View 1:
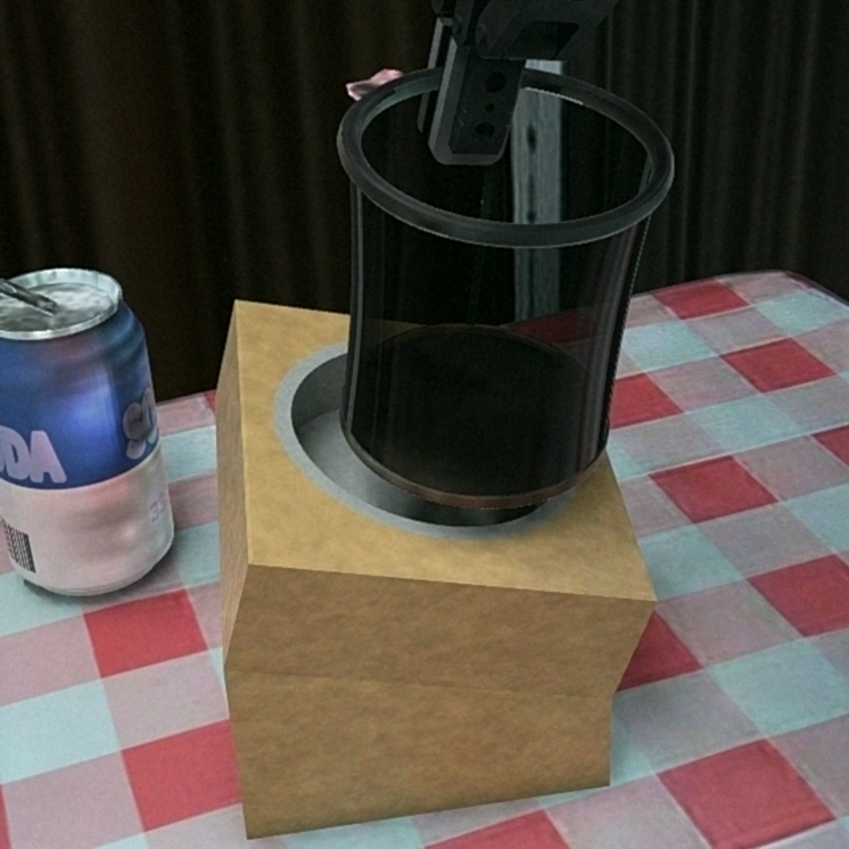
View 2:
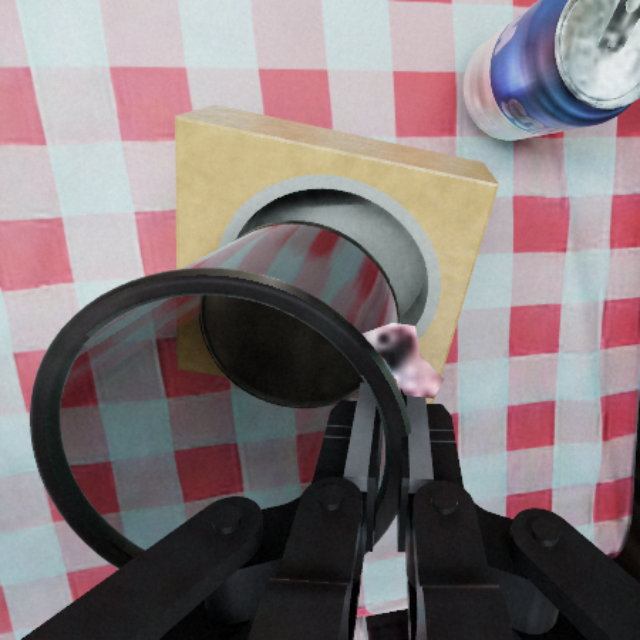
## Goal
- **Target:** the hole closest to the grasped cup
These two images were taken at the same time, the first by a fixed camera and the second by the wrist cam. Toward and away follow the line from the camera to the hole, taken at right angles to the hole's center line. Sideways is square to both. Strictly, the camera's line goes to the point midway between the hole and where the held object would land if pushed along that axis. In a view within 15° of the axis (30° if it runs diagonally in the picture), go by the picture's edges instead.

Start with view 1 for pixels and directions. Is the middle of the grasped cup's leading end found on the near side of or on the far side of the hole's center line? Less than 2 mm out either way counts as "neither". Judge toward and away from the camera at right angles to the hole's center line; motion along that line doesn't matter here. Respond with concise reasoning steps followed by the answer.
View 1: leading end at (474, 415), hole at (427, 431)
View 2: leading end at (301, 318), hole at (329, 286)
Let g be the gap along the axis, d the offset away from view 1's camera, and s the offset to the right in view 1
s ≈ 12.3 mm
In view 1 it looks 9.2 mm out along the axis: 0.81 g + 0.59 d - 0.01 s = 9.2
In view 2 it looks -7.3 mm across the axis (right is positive): 0.98 d - 0.19 s = -7.3
Solving: g = 15.2 mm, d = -5.1 mm
Answer: Near side

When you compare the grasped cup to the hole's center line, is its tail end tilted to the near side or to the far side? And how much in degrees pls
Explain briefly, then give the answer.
If it were straight, the grasped cup would be seen about 55° from end-on
It's seen about 50° from end-on
Its tail end leans 55 - 50 = 5° to the near side, so its leading end points to the far side
Answer: Near side, 5°

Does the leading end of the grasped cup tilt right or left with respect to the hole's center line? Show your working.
Leading end at (474, 415)
50 mm back along its center line: (489, 283)
If it were straight, that would be at (518, 281)
The difference has a component of 27.1 px left
At about 3.44 px/mm, that's 27.1 / 3.44 = 7.9 mm
Its tail end leans asin(7.9 / 50) = 9° that way, so its leading end points right
Answer: Right

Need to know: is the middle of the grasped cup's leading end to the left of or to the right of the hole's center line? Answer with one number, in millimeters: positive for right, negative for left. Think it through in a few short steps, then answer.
Leading end at (474, 415), hole at (427, 431)
Gap along the axis ≈ 15.2 mm
Pushed straight in, it lands at (461, 452)
Its miss has a component of 38.8 px right
Scale that way ≈ 3.15 px/mm
Offset = 38.8 / 3.15 = 12.3 mm
Answer: 12.3
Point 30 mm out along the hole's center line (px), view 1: (451, 356)
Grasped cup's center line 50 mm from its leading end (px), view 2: (269, 369)
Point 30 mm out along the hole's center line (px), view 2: (318, 319)
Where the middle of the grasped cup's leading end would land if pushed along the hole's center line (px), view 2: (307, 301)

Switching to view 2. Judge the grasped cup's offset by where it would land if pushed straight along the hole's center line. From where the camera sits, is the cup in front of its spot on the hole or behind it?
behind

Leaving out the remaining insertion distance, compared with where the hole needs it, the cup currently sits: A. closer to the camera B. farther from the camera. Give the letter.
B
